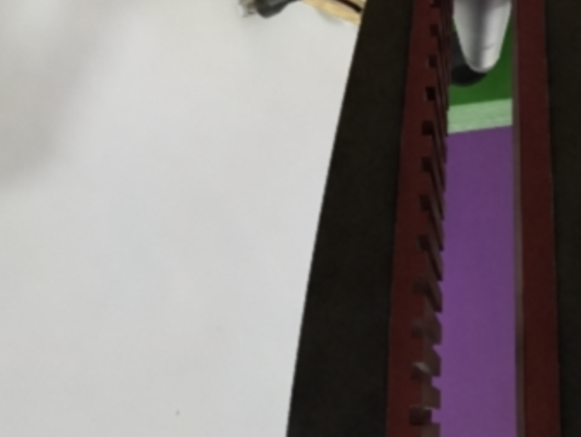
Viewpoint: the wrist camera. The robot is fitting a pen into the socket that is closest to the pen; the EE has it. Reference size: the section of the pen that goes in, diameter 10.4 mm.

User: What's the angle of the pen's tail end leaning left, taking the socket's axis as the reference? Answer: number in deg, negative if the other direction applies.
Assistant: 1

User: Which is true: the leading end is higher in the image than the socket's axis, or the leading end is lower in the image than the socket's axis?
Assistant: lower

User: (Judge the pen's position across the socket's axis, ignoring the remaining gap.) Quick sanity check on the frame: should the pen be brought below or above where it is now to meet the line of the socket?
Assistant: Above

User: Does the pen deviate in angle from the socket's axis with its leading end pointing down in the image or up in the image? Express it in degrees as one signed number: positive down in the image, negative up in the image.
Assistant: 1
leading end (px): (481, 58)
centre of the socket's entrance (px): (462, 58)
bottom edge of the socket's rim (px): (462, 83)
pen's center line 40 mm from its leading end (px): (480, 5)
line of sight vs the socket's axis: 13°

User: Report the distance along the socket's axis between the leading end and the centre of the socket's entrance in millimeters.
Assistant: Hard to tell from nearly end-on: probably 4 to 21 mm. A look from the side would settle it.
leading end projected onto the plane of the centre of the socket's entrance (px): (481, 64)
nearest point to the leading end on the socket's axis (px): (462, 51)
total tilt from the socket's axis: 1°
